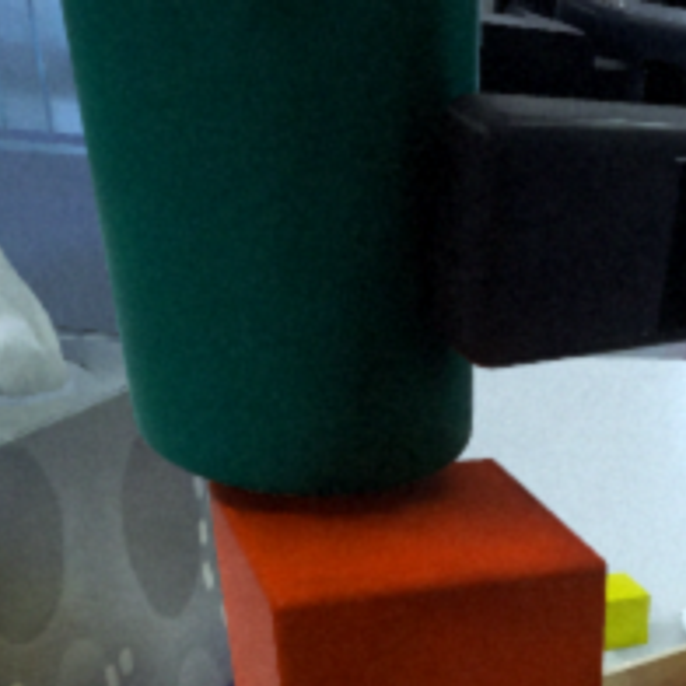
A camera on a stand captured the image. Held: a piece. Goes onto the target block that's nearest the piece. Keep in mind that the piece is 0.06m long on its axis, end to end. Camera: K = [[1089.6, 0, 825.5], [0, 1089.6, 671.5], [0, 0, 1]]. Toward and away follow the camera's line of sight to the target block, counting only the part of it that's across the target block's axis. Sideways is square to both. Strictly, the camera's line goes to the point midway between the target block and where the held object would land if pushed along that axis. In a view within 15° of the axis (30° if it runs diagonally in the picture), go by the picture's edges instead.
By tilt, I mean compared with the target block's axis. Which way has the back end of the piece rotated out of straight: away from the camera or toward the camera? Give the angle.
Toward the camera, 9°
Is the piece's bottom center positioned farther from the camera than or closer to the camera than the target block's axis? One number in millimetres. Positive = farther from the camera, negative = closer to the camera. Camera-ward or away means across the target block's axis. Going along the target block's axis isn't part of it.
+15.3
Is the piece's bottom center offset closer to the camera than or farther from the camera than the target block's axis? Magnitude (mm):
farther, 15.3 mm
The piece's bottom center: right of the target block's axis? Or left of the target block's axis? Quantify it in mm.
left, 7.6 mm
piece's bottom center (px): [313, 426]
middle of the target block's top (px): [403, 514]
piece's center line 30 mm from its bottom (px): [288, 103]
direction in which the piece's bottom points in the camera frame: [-0.20, 0.79, 0.58]
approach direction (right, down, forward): [-0.14, 0.87, 0.47]
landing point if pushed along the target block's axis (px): [316, 459]
